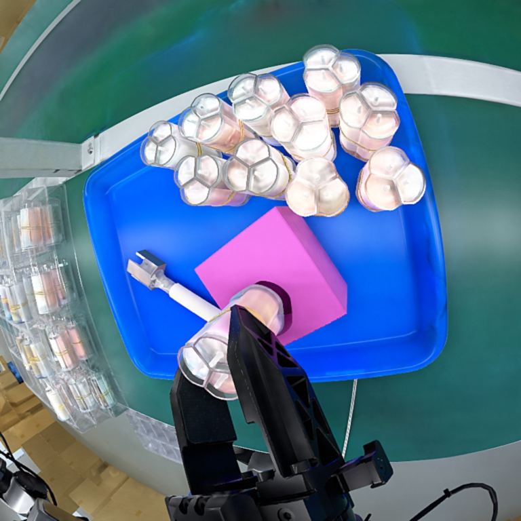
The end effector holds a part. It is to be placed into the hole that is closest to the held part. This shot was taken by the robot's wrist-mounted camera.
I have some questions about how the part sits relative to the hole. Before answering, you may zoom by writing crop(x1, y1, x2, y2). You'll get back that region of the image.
crop(160, 250, 300, 390)
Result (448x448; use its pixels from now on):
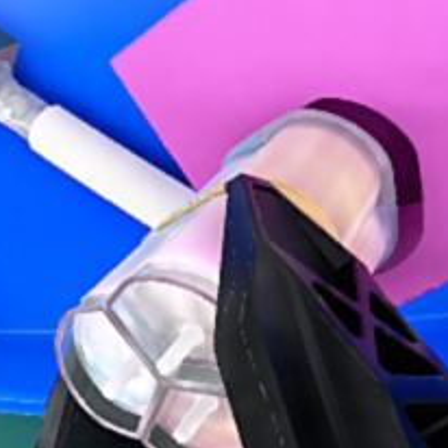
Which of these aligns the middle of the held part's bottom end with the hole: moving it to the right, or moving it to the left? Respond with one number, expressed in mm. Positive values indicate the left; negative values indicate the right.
-5
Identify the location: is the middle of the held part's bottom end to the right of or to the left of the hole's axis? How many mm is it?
left, 5 mm
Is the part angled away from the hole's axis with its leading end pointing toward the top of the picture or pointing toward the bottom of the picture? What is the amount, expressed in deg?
up, 0.5 degrees
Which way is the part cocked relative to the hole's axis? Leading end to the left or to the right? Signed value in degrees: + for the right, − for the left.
-1.3
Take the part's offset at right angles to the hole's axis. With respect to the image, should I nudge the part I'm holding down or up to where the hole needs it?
up
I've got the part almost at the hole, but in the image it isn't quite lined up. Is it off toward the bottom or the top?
bottom
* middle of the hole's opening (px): (334, 192)
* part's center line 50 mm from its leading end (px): (206, 331)
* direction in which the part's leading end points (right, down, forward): [0.30, -0.22, 0.93]
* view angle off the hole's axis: 29.2 degrees
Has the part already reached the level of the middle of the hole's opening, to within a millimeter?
yes
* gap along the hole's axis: 1 mm
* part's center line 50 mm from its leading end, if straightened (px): (199, 327)
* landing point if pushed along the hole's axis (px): (312, 198)
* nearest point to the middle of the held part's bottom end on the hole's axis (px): (333, 193)
